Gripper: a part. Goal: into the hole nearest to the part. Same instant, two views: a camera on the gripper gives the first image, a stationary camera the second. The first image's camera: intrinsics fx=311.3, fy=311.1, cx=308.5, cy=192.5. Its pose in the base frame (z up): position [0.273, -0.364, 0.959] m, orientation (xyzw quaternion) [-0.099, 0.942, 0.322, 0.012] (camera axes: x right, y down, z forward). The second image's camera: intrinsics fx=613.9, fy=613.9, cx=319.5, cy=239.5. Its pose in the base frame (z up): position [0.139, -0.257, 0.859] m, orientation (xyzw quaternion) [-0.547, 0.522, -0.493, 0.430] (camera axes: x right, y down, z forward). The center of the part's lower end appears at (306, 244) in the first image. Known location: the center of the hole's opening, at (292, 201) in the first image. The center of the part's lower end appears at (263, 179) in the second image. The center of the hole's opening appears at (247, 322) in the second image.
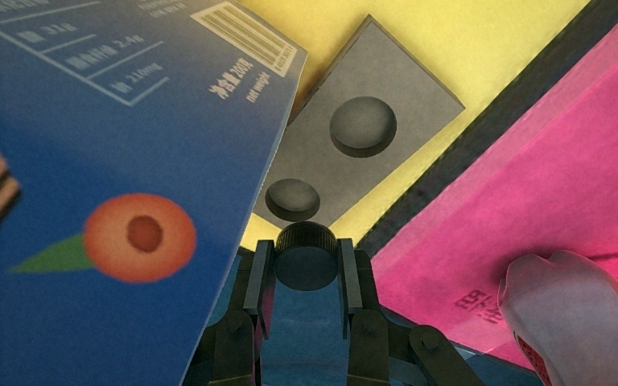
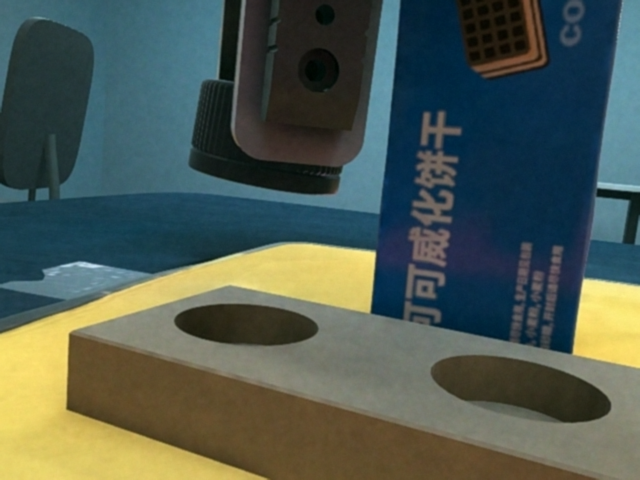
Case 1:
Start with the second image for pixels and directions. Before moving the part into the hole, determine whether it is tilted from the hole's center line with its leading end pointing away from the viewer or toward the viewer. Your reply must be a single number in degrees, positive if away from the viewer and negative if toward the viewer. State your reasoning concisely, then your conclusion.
If it were straight, the part would be seen about 87° from end-on
It's seen about 84° from end-on
Its back end leans 87 - 84 = 3° toward the viewer, so its leading end points away from the viewer
So: +3
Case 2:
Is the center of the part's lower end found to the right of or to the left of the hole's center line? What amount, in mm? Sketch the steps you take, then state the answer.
Leading end at (263, 179), hole at (247, 322)
Gap along the axis ≈ 33.1 mm
Pushed straight in, it lands at (251, 338)
Its miss has a component of 5.0 px to the right
Scale that way ≈ 4.63 px/mm
Offset = 5.0 / 4.63 = 1.1 mm
So: 1.1 mm right
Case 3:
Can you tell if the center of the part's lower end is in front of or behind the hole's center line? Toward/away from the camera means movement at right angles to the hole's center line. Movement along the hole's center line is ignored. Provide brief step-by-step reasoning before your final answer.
The second image: leading end at (263, 179), hole at (247, 322)
The first image: leading end at (306, 244), hole at (292, 201)
Let g be the gap along the axis, d the offset away from the second image's camera, and s the offset to the right in the second image
s ≈ 1.1 mm
In the second image it looks 28.6 mm out along the axis: 0.96 g + 0.28 d = 28.6
In the first image it looks 11.2 mm across the axis (right is positive): -1.0 d - 0.07 s = 11.2
Solving: g = 33.1 mm, d = -11.3 mm
So: In front
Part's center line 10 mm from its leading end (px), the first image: (306, 259)
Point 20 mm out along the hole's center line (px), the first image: (287, 224)
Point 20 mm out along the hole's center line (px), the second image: (254, 235)
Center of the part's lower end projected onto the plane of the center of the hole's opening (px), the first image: (311, 202)
